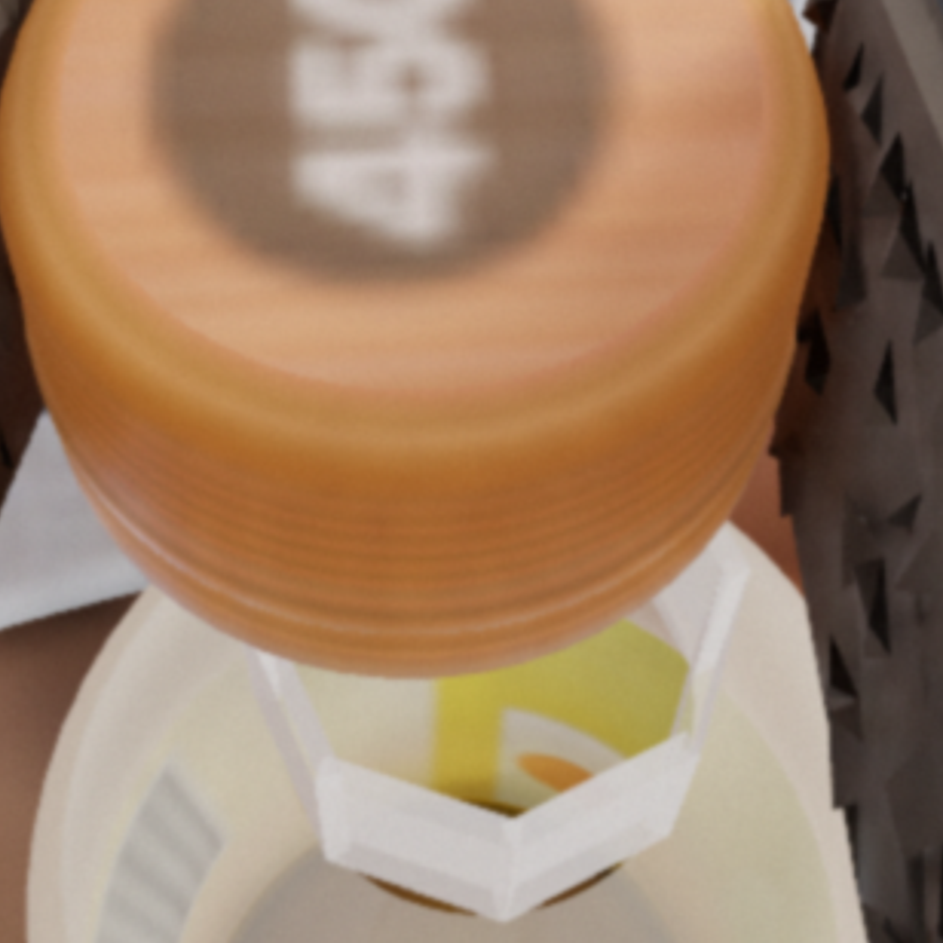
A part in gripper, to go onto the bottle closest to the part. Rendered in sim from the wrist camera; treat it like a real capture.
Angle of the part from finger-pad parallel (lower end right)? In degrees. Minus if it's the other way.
0
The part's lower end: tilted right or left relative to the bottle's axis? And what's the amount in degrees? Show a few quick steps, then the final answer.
Lower end at (417, 330)
10 mm back along its center line: (415, 208)
If it were straight, that would be at (416, 211)
The difference has a component of 1.2 px left
At about 25.0 px/mm, that's 1.2 / 25.0 = 0.0 mm
Its tail end leans asin(0.0 / 10) = 0° that way
=> 0°
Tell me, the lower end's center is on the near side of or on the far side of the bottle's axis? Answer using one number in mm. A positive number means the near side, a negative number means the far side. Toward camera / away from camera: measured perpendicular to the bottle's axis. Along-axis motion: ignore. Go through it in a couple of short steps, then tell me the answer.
Lower end at (417, 330), bottle at (495, 583)
Gap along the axis ≈ 19.9 mm
Pushed straight on, it lands at (417, 511)
Its miss has a component of 69.1 px to the far side
Scale that way ≈ 18.17 px/mm
Offset = 69.1 / 18.17 = 3.8 mm
=> -3.8
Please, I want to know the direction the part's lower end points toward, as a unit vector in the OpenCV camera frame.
[-0.04, 0.57, 0.82]
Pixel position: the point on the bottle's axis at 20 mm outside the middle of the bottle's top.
(509, 411)
